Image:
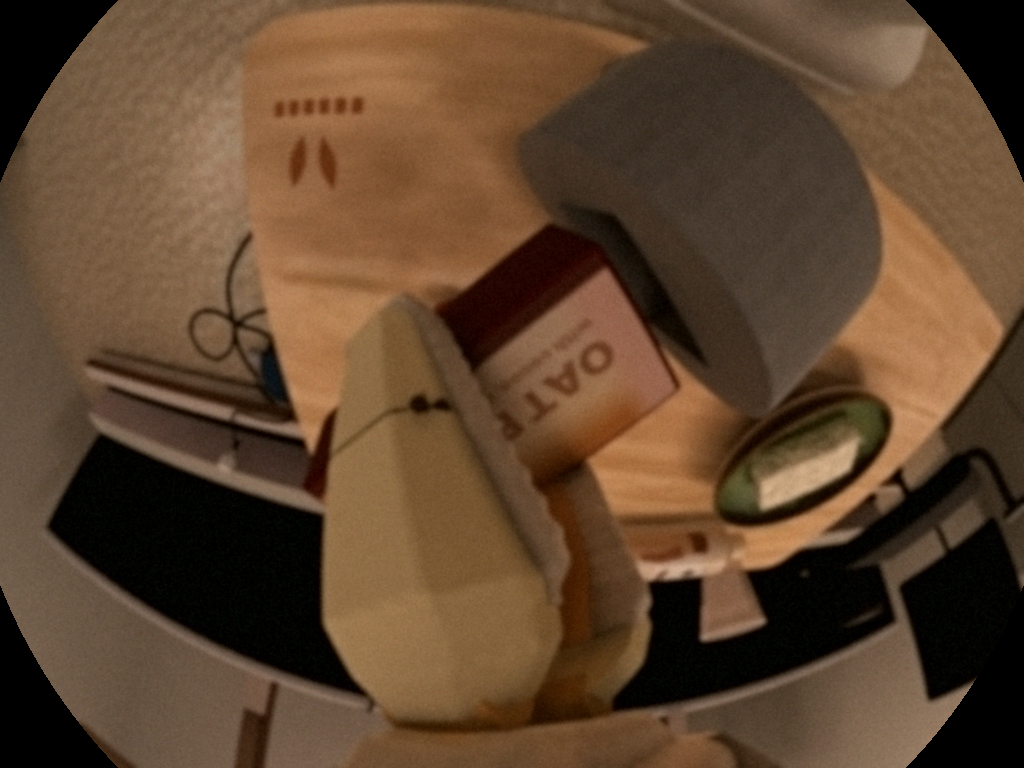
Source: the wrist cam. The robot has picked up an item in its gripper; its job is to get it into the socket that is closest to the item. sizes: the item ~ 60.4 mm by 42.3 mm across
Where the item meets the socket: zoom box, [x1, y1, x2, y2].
[450, 120, 780, 450]
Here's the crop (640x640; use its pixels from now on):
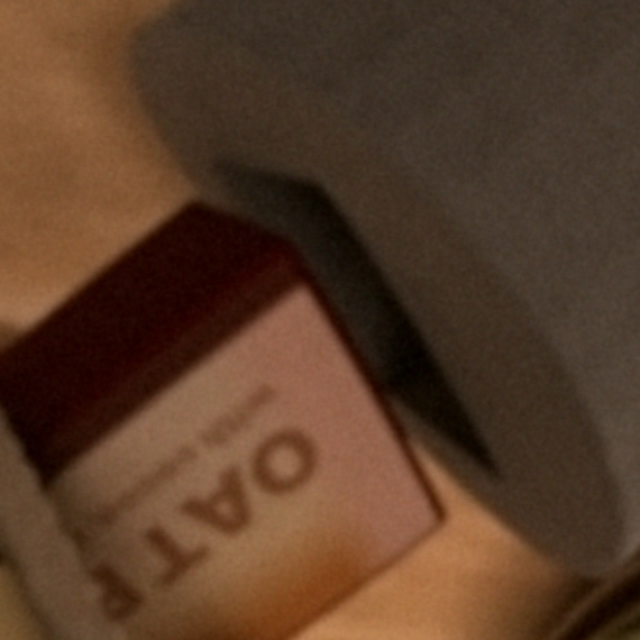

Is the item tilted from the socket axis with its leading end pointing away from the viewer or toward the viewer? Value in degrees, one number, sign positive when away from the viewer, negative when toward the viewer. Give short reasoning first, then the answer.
If it were straight, the item would be seen about 81° from end-on
It's seen about 80° from end-on
Its tail end leans 81 - 80 = 1° toward the viewer, so its leading end points away from the viewer
=> 1

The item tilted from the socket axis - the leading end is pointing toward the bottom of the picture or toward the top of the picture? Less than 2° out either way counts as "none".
down

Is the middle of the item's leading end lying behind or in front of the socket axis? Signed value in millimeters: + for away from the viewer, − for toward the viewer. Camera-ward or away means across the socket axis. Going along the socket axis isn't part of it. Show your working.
Leading end at [327, 350], socket at [361, 314]
Gap along the axis ≈ 8.5 mm
Pushed straight in, it lands at [362, 319]
Its miss has a component of 2.3 px away from the viewer
Scale that way ≈ 1.23 px/mm
Offset = 2.3 / 1.23 = 1.9 mm
=> 1.9

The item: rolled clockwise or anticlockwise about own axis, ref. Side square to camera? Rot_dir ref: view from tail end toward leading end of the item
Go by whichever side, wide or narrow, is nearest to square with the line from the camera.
clockwise
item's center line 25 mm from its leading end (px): [213, 438]
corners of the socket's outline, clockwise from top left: [207, 159], [321, 182], [507, 487], [381, 390]
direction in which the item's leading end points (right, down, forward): [0.78, -0.60, -0.18]
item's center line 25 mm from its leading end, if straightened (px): [219, 446]
